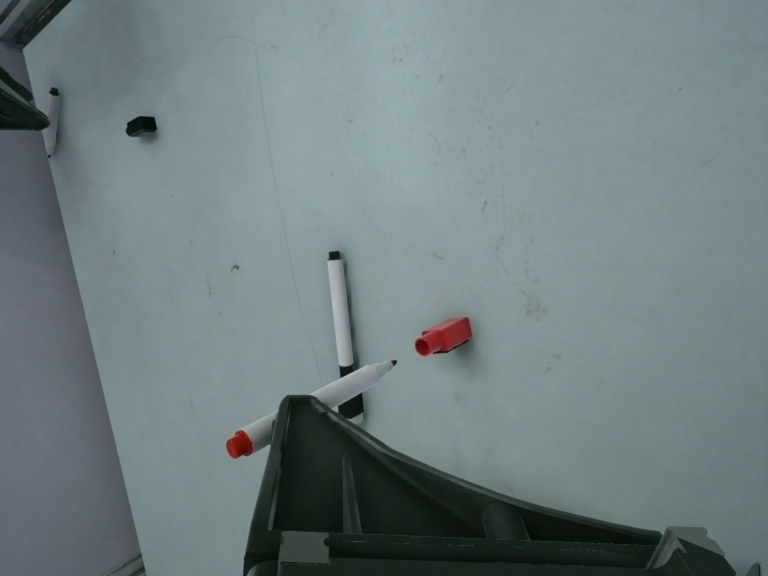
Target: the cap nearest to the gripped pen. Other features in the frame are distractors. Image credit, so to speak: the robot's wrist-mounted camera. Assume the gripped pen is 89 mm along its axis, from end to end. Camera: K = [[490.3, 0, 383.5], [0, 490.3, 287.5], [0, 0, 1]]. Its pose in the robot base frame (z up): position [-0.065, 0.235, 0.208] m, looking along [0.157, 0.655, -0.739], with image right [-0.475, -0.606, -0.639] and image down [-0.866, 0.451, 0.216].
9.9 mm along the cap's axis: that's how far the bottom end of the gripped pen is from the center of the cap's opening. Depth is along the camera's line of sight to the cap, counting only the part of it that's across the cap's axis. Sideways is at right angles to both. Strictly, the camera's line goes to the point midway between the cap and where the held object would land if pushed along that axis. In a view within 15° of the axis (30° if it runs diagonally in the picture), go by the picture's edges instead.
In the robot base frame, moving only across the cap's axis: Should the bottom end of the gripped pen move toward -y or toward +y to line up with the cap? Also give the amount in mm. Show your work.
Move toward the bottom of the picture ≈ -0.2 mm, along [-1.00, 0.02, 0.00]
Move further from the camera ≈ -9.8 mm, along [0.02, 1.00, 0.00]
y: -0.2 × 0.02 + -9.8 × 1.0 = -9.8 mm
Answer: -y, 9.8 mm
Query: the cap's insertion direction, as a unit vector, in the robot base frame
[0.00, 0.00, -1.00]
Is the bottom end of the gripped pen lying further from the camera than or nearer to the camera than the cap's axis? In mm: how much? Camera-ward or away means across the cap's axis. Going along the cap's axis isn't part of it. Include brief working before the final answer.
Leading end at (396, 361), cap at (422, 347)
Gap along the axis ≈ 9.9 mm
Pushed straight in, it lands at (408, 354)
Its miss has a component of 15.3 px further from the camera
Scale that way ≈ 1.57 px/mm
Offset = 15.3 / 1.57 = 9.7 mm
Answer: further, 9.7 mm
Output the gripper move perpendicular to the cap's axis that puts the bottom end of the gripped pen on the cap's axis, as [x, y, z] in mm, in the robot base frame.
[0.0, -9.8, 0.0]
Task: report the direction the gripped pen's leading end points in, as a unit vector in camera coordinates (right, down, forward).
[0.63, -0.22, 0.75]
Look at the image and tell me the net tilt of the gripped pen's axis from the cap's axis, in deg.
1°
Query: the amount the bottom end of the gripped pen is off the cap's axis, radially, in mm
9.8 mm
